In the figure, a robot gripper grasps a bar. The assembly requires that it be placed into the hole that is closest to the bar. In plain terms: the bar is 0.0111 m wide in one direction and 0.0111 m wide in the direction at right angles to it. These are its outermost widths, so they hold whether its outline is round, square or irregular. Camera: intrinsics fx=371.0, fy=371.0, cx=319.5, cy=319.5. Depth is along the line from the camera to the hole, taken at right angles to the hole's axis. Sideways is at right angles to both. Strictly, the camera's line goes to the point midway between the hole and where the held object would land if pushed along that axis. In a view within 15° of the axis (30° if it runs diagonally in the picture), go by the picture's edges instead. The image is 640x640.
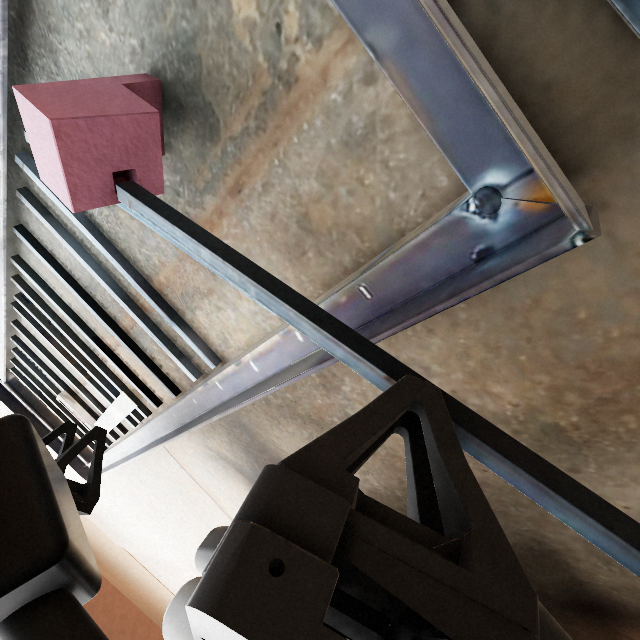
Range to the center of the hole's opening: 27.2 cm
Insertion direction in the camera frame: [-0.71, -0.60, 0.36]
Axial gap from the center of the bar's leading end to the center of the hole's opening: 7 mm
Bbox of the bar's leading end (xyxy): [114, 179, 135, 200]
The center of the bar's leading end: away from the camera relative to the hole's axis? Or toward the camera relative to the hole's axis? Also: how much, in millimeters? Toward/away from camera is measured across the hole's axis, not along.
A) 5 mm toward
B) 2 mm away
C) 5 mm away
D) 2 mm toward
D
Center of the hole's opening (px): [125, 181]
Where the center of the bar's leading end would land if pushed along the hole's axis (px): [119, 184]
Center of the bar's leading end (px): [125, 190]
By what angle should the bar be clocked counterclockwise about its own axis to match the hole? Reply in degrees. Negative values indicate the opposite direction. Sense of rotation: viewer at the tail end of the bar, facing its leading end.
0.1
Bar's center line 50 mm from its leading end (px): [177, 227]
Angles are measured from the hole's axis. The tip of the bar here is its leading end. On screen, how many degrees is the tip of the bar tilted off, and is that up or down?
5.2°, down
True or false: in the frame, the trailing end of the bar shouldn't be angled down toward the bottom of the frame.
False
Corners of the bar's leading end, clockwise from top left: [114, 183], [132, 179], [135, 196], [118, 200]
